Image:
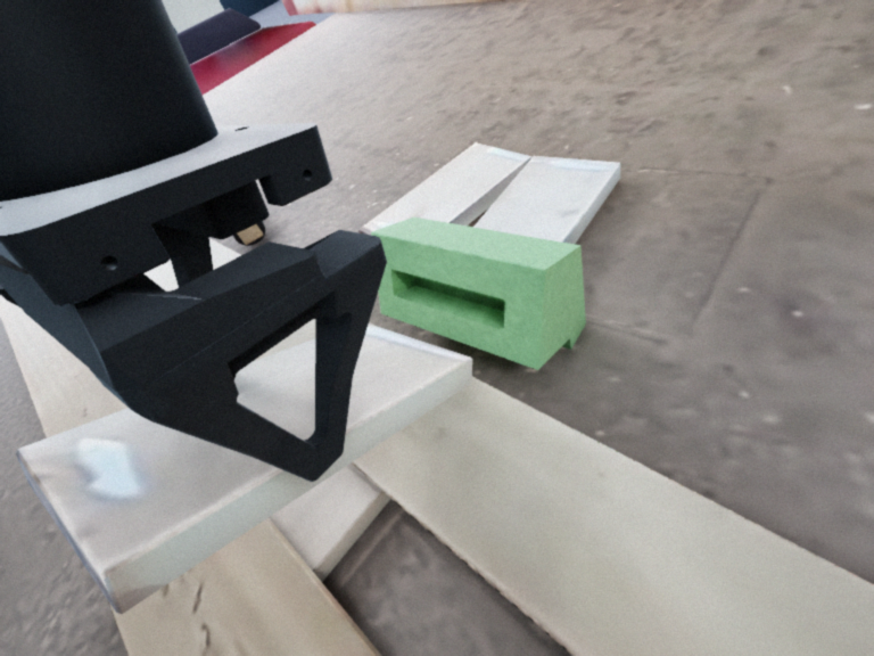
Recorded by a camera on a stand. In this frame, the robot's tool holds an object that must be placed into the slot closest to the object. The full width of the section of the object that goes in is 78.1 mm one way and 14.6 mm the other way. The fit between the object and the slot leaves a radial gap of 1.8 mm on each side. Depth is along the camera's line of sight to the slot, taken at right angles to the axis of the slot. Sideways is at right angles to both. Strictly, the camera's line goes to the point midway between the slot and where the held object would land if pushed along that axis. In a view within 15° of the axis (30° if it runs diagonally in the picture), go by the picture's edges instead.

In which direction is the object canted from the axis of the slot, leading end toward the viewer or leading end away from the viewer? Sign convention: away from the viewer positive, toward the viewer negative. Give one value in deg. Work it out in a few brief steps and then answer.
Leading end at (413, 349)
50 mm back along its center line: (342, 385)
If it were straight, that would be at (342, 396)
The difference has a component of 4.7 px toward the viewer
At about 1.02 px/mm, that's 4.7 / 1.02 = 4.6 mm
Its back end leans asin(4.6 / 50) = 5° that way, so its leading end points away from the viewer
So: 5
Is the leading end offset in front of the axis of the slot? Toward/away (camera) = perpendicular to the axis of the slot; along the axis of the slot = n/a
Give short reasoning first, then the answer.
Leading end at (413, 349), slot at (443, 297)
Gap along the axis ≈ 32.0 mm
Pushed straight in, it lands at (449, 325)
Its miss has a component of 9.7 px away from the viewer
Scale that way ≈ 1.19 px/mm
Offset = 9.7 / 1.19 = 8.2 mm
So: no
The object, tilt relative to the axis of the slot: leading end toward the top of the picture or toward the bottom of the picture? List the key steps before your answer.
Leading end at (413, 349)
50 mm back along its center line: (342, 385)
If it were straight, that would be at (342, 396)
The difference has a component of 10.1 px toward the top of the picture
At about 2.16 px/mm, that's 10.1 / 2.16 = 4.7 mm
Its back end leans asin(4.7 / 50) = 5° that way, so its leading end points toward the bottom of the picture
So: down
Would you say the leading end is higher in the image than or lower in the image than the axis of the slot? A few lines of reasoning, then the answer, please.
Leading end at (413, 349), slot at (443, 297)
Gap along the axis ≈ 32.0 mm
Pushed straight in, it lands at (449, 325)
Its miss has a component of 27.2 px toward the bottom of the picture
Scale that way ≈ 1.71 px/mm
Offset = 27.2 / 1.71 = 15.9 mm
So: lower
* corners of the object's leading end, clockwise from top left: (363, 320), (473, 357), (472, 383), (364, 342)
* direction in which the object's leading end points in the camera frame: [0.62, -0.29, 0.73]
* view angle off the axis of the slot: 45°
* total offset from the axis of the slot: 17.9 mm
